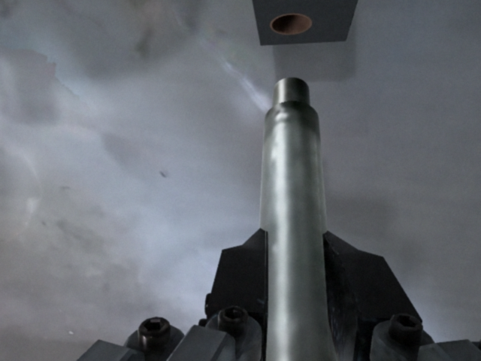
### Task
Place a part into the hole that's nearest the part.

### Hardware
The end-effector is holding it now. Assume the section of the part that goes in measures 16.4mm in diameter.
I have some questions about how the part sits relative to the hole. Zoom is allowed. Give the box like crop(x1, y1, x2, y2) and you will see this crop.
crop(170, 0, 420, 250)
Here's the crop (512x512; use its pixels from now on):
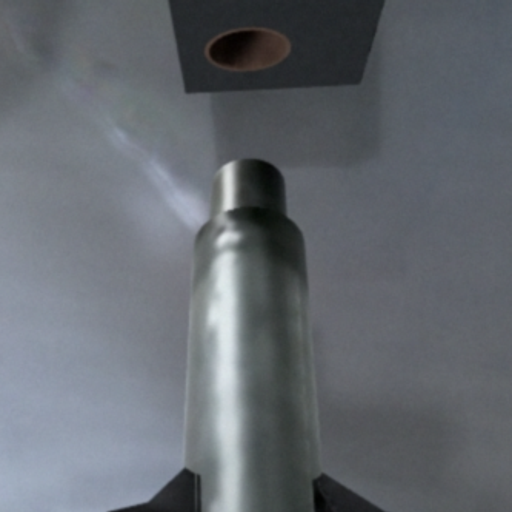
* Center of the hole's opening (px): (247, 50)
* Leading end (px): (247, 189)
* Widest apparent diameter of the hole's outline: 78 px
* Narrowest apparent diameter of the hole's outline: 39 px
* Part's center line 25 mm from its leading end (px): (248, 270)
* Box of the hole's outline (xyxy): [208, 29, 286, 69]

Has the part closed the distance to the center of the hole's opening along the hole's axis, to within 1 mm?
No
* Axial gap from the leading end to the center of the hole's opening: 32.8 mm
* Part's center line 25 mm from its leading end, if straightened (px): (248, 300)
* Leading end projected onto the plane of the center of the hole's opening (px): (246, 47)

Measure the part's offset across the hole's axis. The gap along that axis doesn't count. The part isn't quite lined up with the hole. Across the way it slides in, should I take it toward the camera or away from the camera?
away

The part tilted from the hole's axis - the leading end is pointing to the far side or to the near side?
Far side

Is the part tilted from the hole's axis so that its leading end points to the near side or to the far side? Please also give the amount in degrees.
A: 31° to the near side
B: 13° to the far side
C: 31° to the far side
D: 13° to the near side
C
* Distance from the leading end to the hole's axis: 1.5 mm
